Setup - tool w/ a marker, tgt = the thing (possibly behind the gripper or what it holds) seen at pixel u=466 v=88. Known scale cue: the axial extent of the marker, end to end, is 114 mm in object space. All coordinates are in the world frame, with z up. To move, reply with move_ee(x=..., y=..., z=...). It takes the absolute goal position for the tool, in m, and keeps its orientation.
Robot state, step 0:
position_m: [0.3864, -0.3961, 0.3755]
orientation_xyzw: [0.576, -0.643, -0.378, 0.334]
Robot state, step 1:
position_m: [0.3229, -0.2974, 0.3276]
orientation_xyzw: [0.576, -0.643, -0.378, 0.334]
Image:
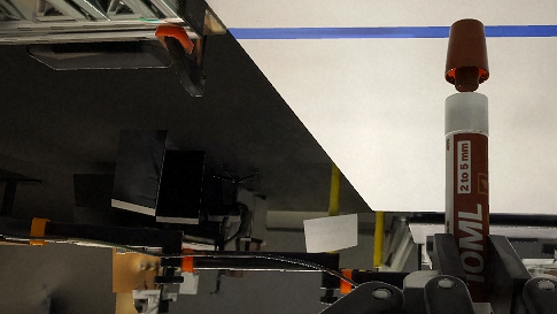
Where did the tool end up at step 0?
[0.3864, -0.3961, 0.3755]

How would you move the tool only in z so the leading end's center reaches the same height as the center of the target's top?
move_ee(x=0.3229, y=-0.2974, z=0.3208)

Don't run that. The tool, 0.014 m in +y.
move_ee(x=0.3229, y=-0.2834, z=0.3276)
